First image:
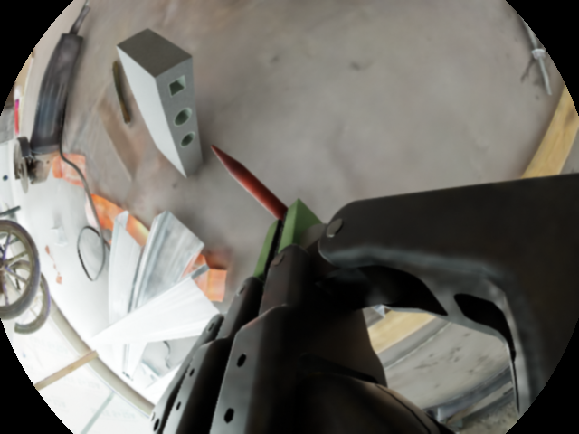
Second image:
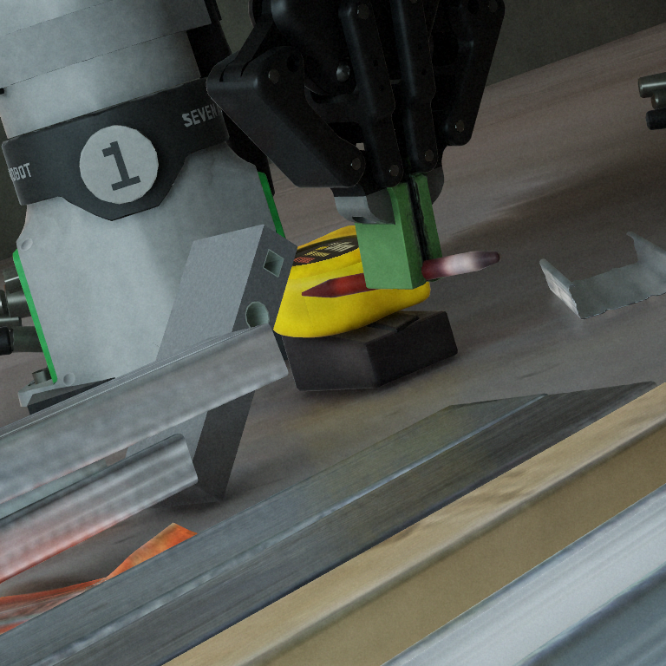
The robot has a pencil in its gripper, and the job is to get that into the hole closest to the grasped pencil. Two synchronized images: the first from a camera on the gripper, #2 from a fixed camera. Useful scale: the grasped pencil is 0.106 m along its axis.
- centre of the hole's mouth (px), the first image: (182, 117)
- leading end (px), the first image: (211, 145)
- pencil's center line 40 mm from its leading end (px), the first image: (271, 203)
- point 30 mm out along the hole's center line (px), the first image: (218, 150)
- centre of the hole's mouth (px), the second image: (257, 316)
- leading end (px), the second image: (302, 294)
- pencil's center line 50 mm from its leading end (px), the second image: (390, 277)
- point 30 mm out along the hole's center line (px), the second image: (308, 307)
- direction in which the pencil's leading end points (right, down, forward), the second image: [-0.65, 0.11, 0.75]
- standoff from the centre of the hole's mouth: 27.3 mm
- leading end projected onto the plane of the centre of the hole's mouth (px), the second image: (256, 303)
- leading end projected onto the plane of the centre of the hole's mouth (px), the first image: (178, 114)
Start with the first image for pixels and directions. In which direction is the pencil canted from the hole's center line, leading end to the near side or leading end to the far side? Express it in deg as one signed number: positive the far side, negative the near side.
-1
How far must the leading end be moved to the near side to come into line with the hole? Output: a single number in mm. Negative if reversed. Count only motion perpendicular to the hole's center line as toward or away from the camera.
-5.2
